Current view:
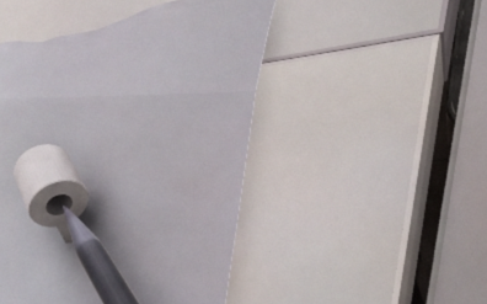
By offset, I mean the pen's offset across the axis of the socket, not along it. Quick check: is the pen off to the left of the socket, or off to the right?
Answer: It's off to the right.
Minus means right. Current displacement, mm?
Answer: -1.3 mm
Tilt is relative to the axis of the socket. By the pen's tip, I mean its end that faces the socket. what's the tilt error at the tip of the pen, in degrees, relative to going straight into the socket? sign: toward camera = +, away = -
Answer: -8°
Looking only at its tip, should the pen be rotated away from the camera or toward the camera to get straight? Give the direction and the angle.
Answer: Toward the camera, 8°
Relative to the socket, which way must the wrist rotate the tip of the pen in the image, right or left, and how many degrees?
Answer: Right, 3 degrees
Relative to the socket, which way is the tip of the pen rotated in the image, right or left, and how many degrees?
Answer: Left, 3 degrees
